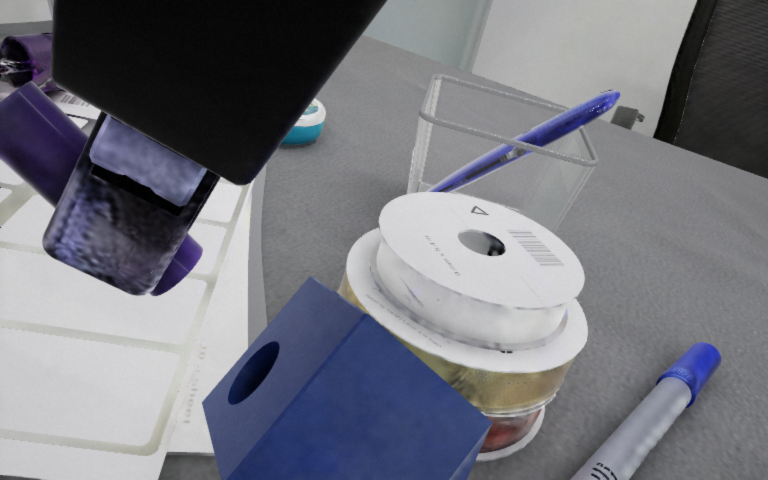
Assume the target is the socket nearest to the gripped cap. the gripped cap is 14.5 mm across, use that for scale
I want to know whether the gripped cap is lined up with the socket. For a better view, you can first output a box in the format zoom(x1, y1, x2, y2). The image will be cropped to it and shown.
zoom(0, 30, 450, 480)
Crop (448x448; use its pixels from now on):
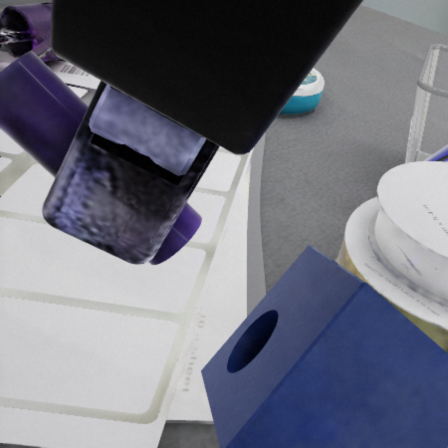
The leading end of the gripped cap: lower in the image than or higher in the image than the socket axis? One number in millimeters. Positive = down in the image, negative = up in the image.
-7.1
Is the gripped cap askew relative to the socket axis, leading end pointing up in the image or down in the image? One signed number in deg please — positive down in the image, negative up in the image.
+5
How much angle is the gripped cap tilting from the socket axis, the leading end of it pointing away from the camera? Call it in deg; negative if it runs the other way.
+7
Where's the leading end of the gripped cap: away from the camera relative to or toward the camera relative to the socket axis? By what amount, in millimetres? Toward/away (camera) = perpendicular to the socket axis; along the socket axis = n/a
0.2 mm toward
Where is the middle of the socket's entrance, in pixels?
(252, 340)
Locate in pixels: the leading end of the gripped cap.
(177, 240)
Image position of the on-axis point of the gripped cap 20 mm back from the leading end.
(105, 173)
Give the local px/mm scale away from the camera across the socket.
1.4
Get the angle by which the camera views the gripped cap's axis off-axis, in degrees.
75
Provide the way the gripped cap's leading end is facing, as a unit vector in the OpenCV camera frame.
[0.57, 0.69, 0.43]
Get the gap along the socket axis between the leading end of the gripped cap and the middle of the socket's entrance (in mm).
27.7
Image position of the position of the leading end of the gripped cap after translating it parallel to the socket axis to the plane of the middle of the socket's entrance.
(272, 315)
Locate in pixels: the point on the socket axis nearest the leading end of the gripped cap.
(154, 266)
